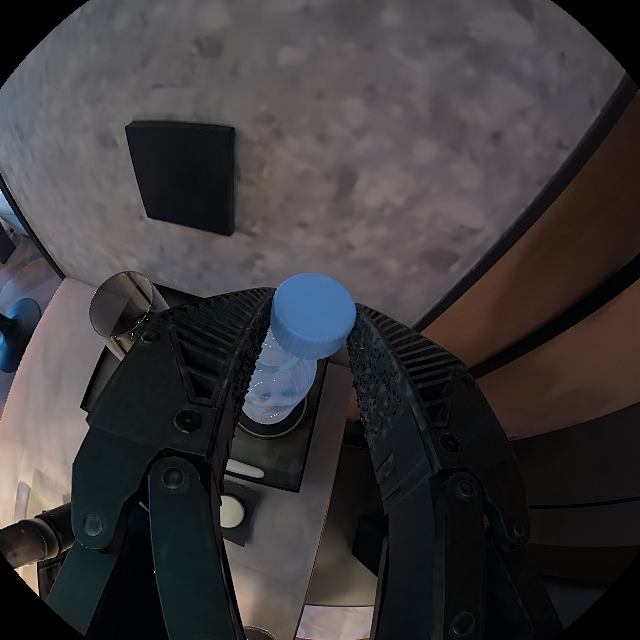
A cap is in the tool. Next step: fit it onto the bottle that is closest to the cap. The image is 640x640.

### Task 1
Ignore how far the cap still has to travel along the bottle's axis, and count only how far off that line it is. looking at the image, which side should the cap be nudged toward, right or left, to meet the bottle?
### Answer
left

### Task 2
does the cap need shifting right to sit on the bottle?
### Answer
no

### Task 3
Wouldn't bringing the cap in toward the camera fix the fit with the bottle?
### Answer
No

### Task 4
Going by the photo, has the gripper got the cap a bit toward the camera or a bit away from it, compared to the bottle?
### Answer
A bit toward the camera, 5.4 mm.

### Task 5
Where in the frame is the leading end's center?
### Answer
(309, 324)

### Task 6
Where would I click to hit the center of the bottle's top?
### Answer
(273, 335)

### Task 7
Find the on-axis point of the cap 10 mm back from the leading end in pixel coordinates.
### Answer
(314, 310)

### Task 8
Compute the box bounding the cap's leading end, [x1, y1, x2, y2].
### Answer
[270, 293, 346, 360]

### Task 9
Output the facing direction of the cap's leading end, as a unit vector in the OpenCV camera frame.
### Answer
[-0.21, 0.53, 0.82]

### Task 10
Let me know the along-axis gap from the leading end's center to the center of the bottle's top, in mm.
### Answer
30.1 mm

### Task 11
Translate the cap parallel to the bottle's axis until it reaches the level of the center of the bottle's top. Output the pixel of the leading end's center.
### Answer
(298, 351)
